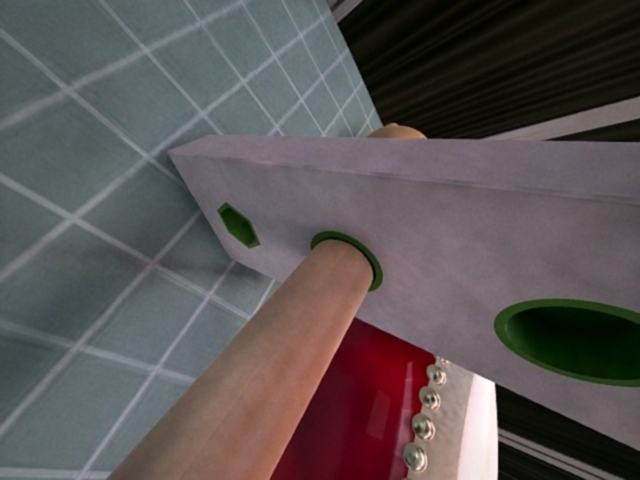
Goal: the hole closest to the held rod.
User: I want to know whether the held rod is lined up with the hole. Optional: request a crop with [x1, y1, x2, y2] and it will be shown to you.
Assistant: [100, 100, 480, 480]
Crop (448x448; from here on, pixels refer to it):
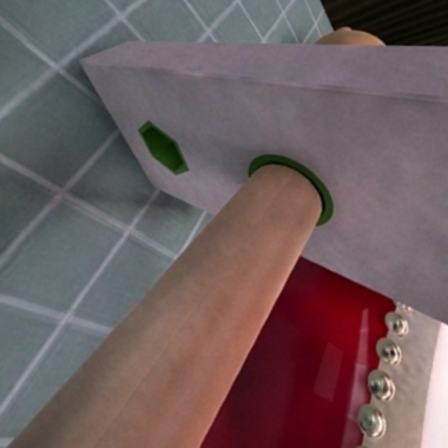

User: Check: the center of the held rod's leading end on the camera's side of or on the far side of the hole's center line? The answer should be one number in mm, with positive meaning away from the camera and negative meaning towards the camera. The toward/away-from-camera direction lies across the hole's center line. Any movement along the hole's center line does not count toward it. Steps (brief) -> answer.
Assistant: Leading end at [288, 190], hole at [287, 192]
Gap along the axis ≈ 1.5 mm
Pushed straight in, it lands at [291, 187]
Its miss has a component of 6.6 px towards the camera
Scale that way ≈ 1.73 px/mm
Offset = 6.6 / 1.73 = 3.8 mm
Answer: -3.8

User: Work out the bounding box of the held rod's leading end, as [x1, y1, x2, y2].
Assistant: [258, 161, 323, 216]

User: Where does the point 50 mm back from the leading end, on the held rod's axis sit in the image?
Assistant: [180, 346]

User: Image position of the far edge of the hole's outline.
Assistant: [275, 209]

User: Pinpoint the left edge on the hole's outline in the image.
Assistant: [255, 169]

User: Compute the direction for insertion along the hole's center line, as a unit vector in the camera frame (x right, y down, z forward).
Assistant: [0.54, -0.61, 0.58]

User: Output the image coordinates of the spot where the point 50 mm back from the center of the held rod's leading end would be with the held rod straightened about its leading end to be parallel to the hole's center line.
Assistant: [178, 344]
